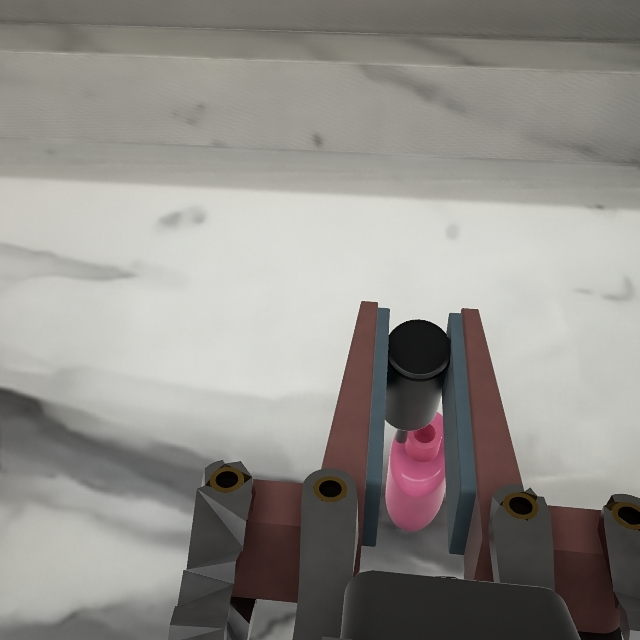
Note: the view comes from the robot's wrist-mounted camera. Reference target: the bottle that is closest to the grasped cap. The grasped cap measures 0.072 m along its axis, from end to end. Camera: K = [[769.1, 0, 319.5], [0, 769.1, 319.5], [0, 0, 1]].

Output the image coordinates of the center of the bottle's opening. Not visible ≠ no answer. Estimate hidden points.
[424, 432]
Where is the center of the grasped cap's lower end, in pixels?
[401, 437]
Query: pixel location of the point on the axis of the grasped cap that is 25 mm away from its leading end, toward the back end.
[406, 412]
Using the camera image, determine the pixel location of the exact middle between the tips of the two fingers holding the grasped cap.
[416, 345]
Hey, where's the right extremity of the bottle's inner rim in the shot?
[435, 434]
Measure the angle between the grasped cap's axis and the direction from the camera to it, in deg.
17°
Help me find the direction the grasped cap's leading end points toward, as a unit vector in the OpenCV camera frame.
[0.04, 0.43, 0.90]
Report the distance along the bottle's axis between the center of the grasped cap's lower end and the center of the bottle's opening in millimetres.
1.0 mm
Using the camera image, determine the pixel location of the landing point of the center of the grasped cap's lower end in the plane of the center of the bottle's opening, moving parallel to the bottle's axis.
[401, 438]
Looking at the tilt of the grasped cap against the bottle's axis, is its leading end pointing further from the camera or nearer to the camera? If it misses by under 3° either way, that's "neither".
Further
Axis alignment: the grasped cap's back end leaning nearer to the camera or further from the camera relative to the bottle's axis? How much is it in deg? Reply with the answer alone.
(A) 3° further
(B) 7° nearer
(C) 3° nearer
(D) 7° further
B
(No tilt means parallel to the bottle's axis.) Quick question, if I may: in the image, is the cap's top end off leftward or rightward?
It is off 2° rightward.
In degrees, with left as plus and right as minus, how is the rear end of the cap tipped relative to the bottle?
-2°
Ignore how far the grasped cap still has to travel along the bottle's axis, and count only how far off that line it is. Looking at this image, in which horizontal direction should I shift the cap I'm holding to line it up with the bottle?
To the right.
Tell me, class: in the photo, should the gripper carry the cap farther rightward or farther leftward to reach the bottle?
It should carry it farther rightward.
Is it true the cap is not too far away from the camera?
Yes
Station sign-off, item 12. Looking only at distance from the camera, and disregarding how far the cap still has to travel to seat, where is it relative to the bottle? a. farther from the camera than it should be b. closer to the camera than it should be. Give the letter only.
b
